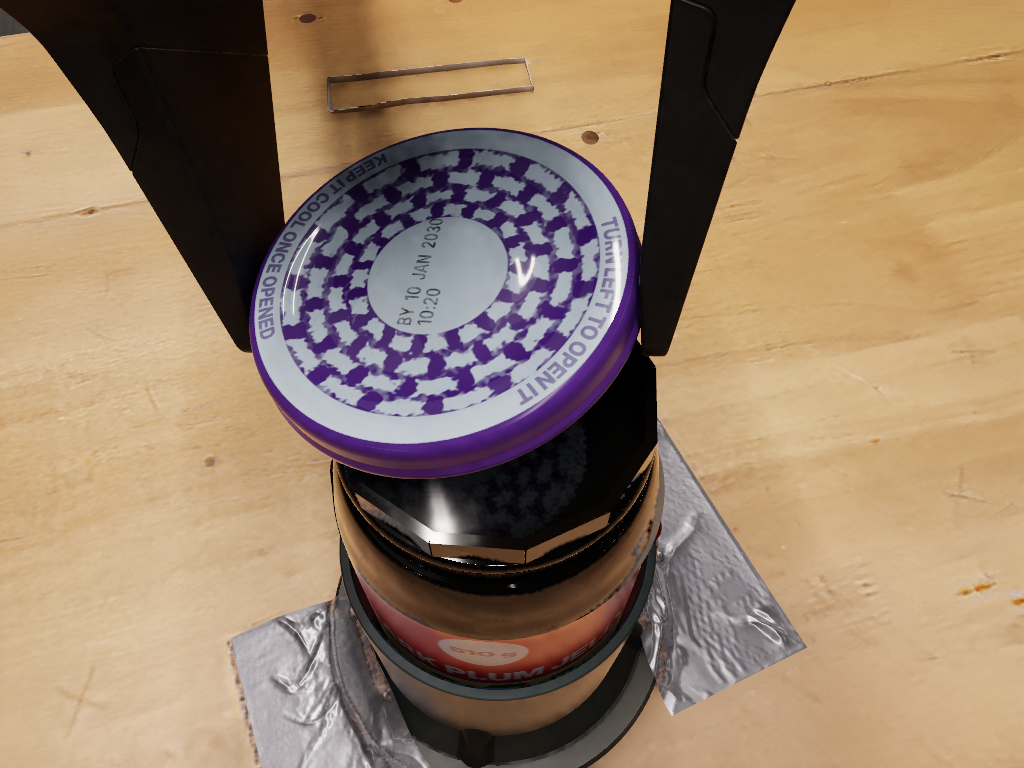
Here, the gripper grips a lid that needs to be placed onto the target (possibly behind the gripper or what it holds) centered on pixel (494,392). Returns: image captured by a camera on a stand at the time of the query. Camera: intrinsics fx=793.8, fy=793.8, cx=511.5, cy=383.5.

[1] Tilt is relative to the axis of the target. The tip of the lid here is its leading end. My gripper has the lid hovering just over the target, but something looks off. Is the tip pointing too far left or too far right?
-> Too far right.
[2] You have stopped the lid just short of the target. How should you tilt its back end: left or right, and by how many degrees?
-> Right, 12°
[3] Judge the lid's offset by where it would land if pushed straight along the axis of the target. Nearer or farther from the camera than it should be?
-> farther
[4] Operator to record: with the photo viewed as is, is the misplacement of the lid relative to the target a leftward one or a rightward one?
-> Leftward
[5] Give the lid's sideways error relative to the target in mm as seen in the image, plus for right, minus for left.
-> -6.9 mm
